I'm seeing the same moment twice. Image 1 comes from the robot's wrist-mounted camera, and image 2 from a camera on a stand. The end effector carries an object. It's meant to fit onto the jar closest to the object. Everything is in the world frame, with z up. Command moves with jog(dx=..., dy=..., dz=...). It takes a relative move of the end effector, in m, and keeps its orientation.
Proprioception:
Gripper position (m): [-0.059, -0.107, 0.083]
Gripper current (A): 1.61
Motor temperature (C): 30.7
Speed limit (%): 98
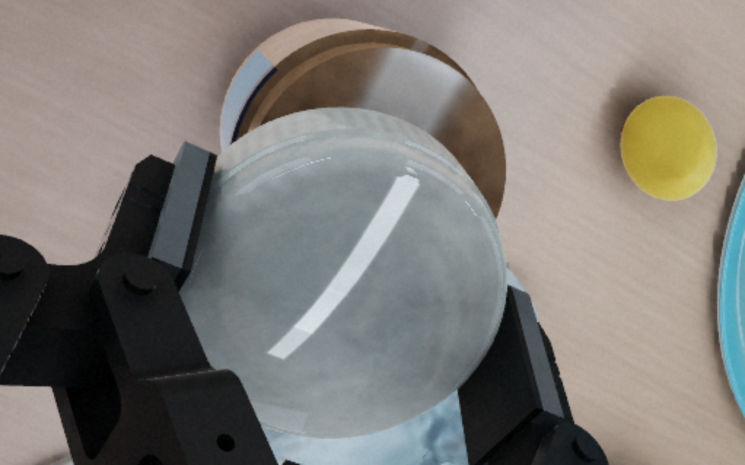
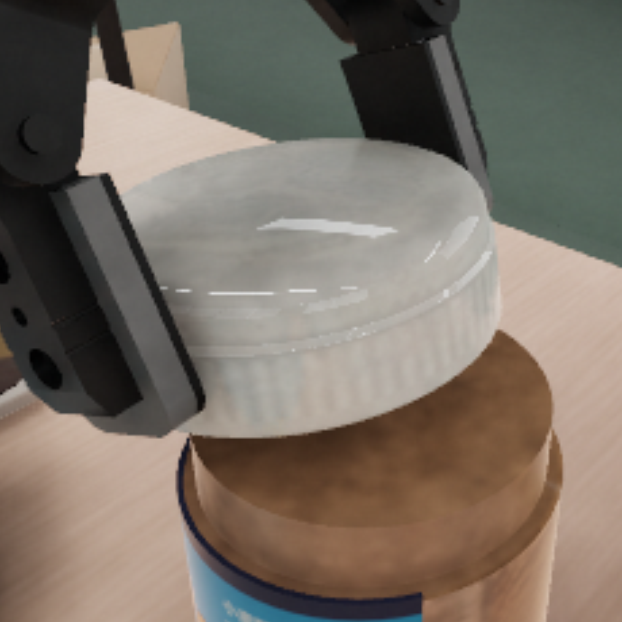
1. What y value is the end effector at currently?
-0.107
